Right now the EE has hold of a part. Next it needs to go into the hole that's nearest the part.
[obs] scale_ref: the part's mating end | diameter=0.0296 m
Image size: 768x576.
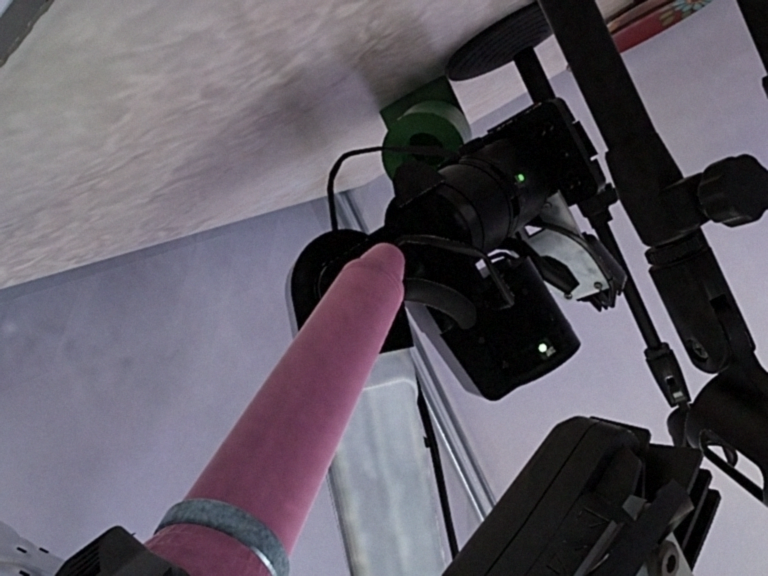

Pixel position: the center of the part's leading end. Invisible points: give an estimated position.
[387, 258]
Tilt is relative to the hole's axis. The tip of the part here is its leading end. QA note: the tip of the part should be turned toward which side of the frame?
Left
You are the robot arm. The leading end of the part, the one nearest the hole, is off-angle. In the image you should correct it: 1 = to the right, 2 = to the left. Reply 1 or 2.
2
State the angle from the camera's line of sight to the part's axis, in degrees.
33
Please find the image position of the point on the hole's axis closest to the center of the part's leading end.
[356, 248]
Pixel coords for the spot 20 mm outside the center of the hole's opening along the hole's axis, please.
[418, 161]
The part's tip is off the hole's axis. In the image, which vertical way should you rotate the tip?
Down
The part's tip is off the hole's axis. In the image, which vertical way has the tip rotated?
Up
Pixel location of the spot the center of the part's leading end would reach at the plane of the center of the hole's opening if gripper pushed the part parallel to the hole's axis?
[442, 160]
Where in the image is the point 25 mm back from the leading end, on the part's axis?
[372, 285]
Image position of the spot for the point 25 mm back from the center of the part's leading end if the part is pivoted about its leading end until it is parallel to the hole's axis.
[376, 277]
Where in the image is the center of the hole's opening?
[422, 155]
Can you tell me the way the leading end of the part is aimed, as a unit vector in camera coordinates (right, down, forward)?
[0.27, -0.52, 0.82]
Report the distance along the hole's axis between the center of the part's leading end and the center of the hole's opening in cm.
Unclear from nearly end-on: about 19.10 to 24.40 cm. A side view would settle it.
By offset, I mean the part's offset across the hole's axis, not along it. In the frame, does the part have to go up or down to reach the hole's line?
It has to go up in the frame.
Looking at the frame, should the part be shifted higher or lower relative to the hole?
Higher
